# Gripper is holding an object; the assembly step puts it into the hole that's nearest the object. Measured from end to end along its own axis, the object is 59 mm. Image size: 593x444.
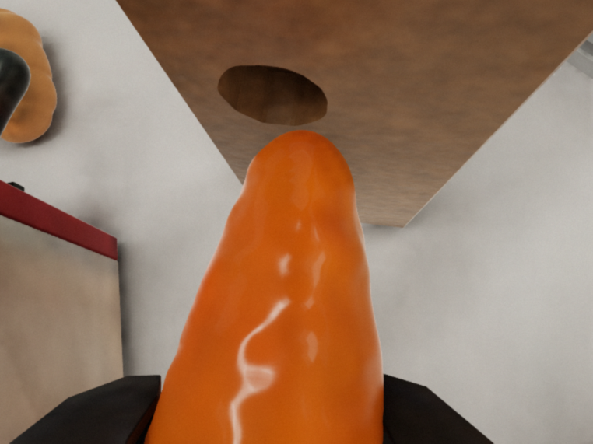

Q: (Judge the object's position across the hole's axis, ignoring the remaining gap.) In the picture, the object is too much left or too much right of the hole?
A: Too much right
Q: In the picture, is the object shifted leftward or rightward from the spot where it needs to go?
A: It's shifted rightward.
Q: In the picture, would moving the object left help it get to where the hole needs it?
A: Yes
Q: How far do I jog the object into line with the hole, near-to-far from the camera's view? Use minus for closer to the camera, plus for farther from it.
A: +5.8 mm
